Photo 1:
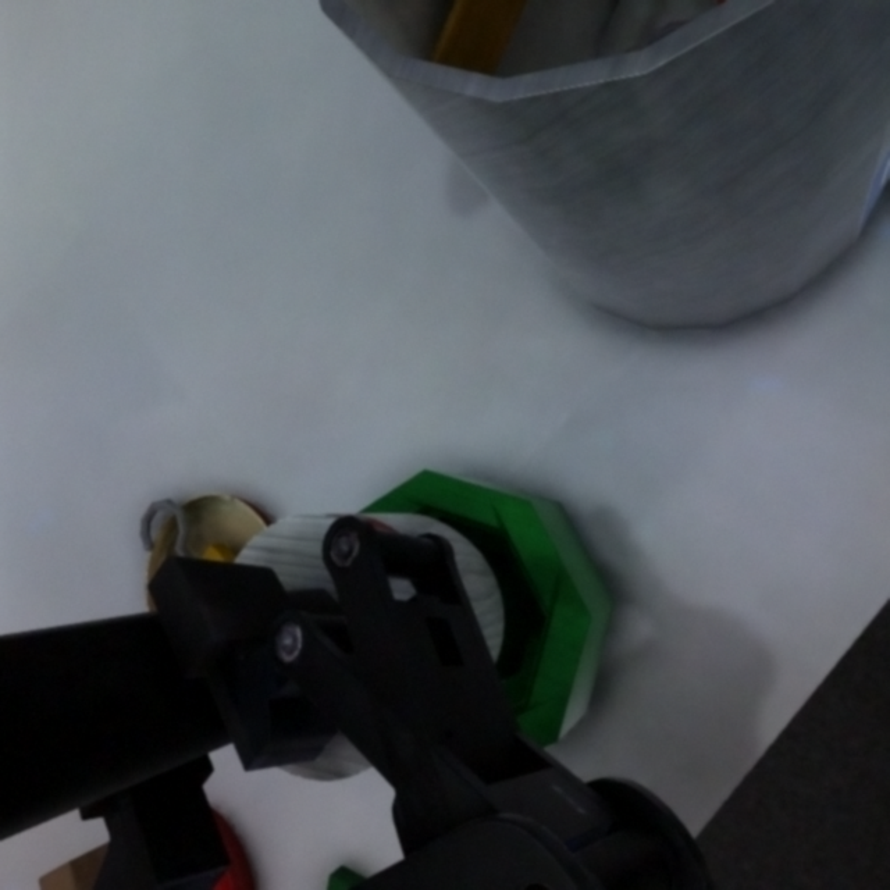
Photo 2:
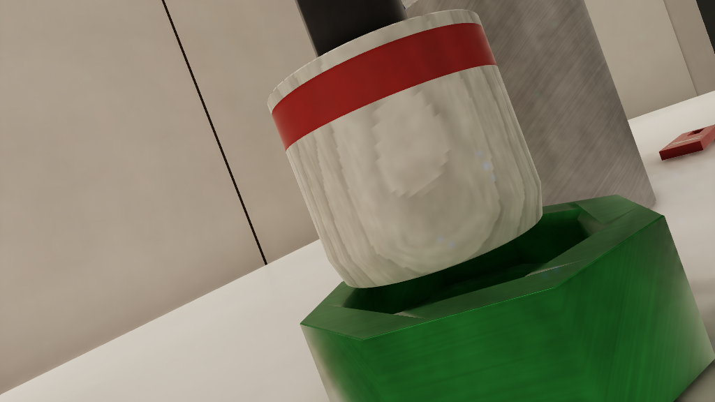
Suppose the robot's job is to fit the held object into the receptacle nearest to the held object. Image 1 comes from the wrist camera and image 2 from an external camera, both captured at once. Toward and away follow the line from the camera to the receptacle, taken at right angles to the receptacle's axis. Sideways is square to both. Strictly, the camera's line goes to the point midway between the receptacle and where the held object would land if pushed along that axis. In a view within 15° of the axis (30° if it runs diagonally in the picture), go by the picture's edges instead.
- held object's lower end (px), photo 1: (418, 613)
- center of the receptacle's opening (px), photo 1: (437, 622)
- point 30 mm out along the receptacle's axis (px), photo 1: (377, 641)
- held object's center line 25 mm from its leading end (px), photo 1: (365, 628)
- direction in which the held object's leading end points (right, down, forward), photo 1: [0.44, 0.09, 0.89]
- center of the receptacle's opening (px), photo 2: (463, 256)
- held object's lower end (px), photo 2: (440, 246)
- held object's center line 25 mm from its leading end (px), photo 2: (403, 149)
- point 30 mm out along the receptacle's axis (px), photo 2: (418, 136)
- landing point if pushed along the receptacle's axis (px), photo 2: (445, 260)
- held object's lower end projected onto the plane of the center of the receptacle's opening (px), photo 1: (424, 611)
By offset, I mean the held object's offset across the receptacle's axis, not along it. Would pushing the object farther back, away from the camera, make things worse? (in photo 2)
Yes
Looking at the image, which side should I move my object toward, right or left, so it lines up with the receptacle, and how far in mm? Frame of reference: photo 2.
Right, 4.3 mm
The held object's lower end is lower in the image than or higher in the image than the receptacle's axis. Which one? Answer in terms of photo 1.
higher
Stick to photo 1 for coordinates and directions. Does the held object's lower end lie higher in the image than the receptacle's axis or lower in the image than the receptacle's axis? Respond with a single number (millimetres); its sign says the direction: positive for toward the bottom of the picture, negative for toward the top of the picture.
-3.7
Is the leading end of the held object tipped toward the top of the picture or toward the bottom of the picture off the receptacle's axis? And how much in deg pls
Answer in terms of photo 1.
0°
